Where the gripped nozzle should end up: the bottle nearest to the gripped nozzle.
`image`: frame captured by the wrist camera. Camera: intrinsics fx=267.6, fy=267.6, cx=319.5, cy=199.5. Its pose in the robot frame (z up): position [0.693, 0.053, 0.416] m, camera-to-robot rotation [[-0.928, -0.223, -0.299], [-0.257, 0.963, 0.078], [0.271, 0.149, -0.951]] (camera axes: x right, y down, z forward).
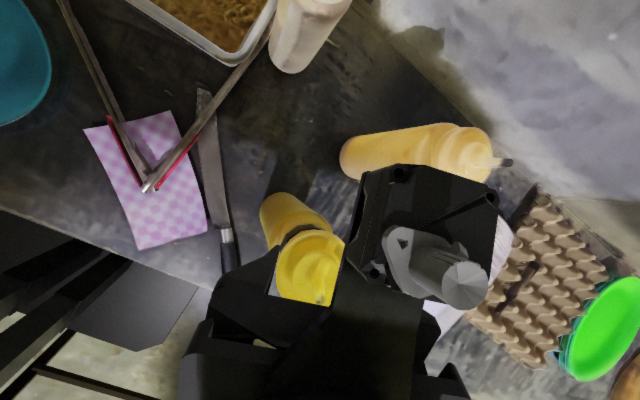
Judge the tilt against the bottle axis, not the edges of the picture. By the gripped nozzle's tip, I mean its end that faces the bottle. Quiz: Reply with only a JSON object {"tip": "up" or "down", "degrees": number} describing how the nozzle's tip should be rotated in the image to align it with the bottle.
{"tip": "up", "degrees": 4}

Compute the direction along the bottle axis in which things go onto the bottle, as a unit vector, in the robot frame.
[0.00, 0.00, -1.00]

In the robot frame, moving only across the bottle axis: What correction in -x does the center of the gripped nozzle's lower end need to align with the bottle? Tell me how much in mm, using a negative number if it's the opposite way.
7.0
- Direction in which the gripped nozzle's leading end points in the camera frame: [-0.09, -0.09, 0.99]
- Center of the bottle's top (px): x=310, y=255
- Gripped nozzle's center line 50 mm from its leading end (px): x=320, y=297

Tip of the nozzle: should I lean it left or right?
Left.

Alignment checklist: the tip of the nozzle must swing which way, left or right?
left
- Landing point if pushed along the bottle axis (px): x=303, y=250

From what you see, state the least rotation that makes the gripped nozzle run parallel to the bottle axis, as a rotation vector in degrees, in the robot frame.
[-1, -11, 0]
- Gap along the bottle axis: 35.6 mm
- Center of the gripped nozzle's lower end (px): x=314, y=266

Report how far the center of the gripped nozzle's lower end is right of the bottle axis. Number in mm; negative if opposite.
-5.9

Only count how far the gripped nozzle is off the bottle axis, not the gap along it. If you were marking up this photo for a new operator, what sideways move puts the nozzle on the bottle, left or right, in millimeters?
Right, 5.9 mm

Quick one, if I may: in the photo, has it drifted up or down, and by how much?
Up, 4.9 mm

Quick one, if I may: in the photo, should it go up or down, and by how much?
Down, 4.9 mm
